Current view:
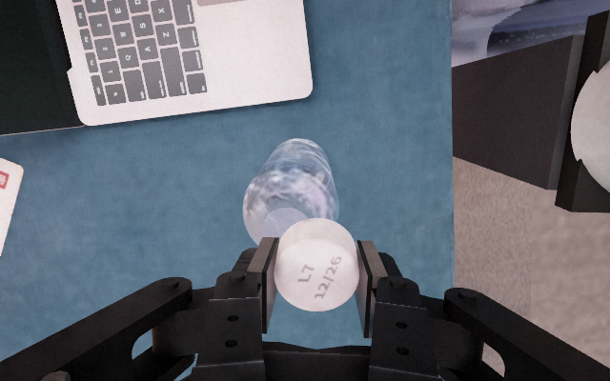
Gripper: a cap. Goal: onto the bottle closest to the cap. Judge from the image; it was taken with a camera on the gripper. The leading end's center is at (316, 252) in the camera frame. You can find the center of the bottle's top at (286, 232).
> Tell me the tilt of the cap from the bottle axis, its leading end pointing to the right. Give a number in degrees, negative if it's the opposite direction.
1
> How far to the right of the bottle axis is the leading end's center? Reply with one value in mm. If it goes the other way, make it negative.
14
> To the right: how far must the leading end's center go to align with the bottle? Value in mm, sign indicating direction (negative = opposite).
-14
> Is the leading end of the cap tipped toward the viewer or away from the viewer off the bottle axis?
Toward
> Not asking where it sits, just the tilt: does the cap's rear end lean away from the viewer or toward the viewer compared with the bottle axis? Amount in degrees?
8 degrees away
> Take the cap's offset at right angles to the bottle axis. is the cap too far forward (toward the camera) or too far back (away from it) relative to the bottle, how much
too far forward, 4 mm
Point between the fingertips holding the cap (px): (316, 266)
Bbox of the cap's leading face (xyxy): [278, 217, 356, 285]
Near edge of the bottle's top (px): (288, 207)
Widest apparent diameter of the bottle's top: 52 px
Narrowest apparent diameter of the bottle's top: 49 px
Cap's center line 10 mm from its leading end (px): (316, 266)
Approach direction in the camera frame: [0.01, -0.23, 0.97]
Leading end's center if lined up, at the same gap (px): (281, 258)
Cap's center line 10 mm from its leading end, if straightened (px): (317, 263)
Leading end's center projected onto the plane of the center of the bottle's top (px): (315, 227)
